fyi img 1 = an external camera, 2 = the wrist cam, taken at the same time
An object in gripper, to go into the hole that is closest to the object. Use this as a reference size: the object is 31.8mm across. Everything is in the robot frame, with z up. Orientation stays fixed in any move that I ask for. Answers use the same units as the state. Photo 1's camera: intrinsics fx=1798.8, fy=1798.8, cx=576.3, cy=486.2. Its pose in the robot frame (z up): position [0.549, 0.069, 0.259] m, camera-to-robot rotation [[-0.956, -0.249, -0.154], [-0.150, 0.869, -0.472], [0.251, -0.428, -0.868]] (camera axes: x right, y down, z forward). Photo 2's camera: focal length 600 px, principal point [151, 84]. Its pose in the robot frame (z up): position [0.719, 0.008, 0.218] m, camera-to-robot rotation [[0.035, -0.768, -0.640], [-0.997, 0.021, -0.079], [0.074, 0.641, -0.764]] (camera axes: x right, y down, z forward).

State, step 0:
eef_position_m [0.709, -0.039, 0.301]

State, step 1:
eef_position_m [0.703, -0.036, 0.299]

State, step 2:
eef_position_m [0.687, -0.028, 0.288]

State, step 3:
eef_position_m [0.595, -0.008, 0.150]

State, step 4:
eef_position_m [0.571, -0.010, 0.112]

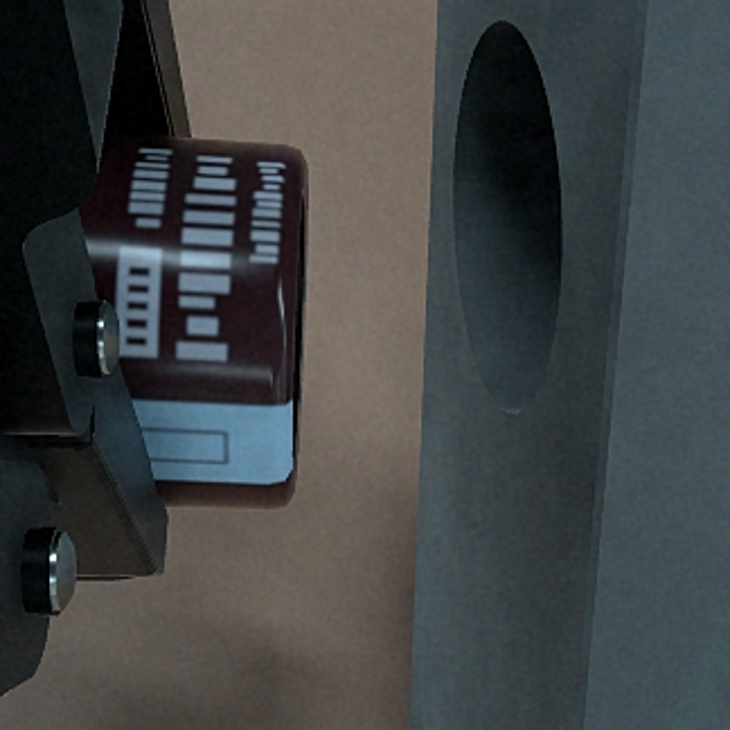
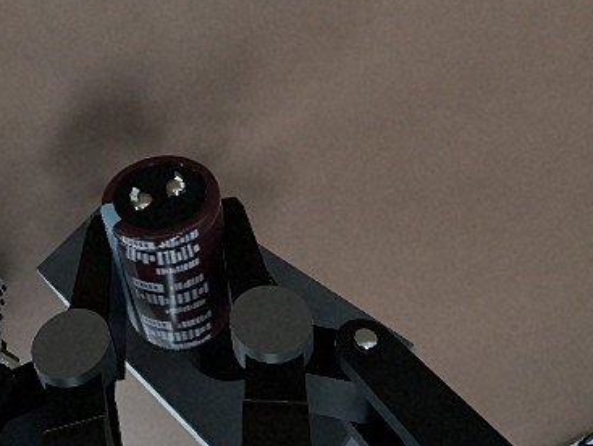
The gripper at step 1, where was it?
[0.703, -0.036, 0.299]
